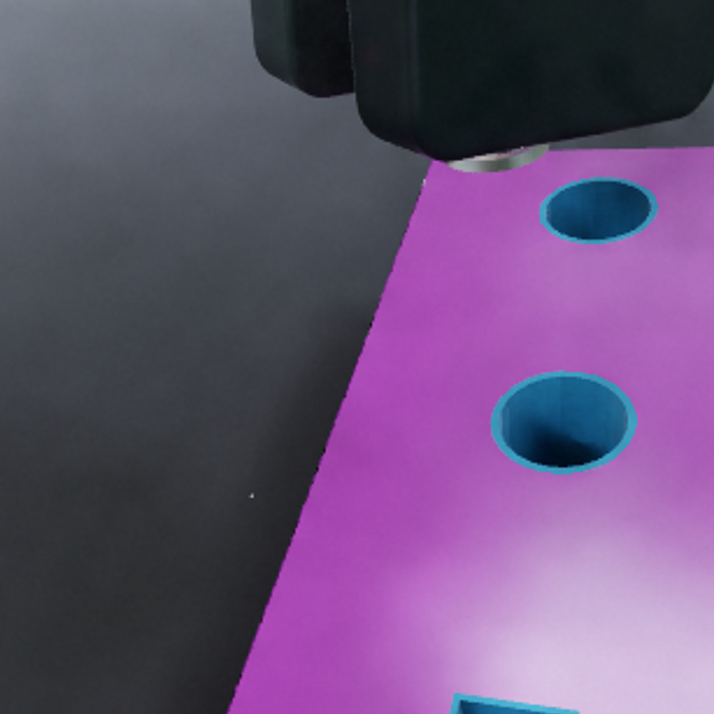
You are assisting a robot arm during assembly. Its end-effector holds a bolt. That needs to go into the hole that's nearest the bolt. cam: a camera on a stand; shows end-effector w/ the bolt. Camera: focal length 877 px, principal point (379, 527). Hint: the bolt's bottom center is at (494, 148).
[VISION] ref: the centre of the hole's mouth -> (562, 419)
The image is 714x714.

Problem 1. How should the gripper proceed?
Swing the bolt's back end 6.2 degrees to the near side, pivoting on its bottom. Shift the bolt 4.9 mm right and 2.9 mm to the near side. Then slide it straight in.
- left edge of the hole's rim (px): (498, 423)
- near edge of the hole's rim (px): (565, 467)
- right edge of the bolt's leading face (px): (550, 142)
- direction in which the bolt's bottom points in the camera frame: [0.14, 0.69, 0.71]
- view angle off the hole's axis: 44.5 degrees
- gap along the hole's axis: 25.5 mm
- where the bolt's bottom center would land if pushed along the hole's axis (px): (509, 400)
